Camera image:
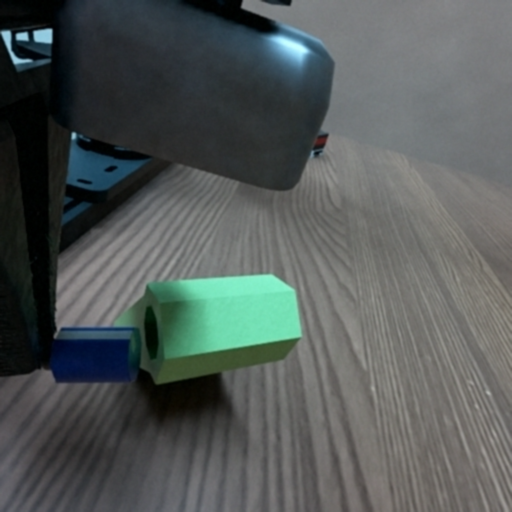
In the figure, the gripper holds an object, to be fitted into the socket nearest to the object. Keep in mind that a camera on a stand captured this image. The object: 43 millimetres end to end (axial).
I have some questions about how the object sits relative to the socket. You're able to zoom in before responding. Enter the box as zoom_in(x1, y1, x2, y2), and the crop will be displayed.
zoom_in(40, 280, 220, 460)
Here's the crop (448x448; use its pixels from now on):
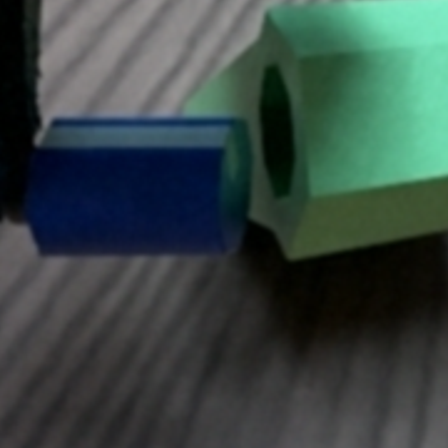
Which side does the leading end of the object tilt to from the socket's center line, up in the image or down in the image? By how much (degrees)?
7.6° down
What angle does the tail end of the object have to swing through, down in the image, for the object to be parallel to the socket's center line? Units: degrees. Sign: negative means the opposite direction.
7.6
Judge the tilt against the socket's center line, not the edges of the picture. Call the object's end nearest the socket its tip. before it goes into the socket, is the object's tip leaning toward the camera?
yes
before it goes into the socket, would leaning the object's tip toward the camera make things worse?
yes
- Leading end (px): (237, 183)
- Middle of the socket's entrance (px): (276, 130)
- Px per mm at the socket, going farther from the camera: 1.8
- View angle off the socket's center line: 76.5°
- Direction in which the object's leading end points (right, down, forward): [1.00, 0.01, 0.06]
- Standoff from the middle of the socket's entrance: 5.4 mm
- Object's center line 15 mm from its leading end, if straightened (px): (111, 202)
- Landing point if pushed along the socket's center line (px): (278, 177)
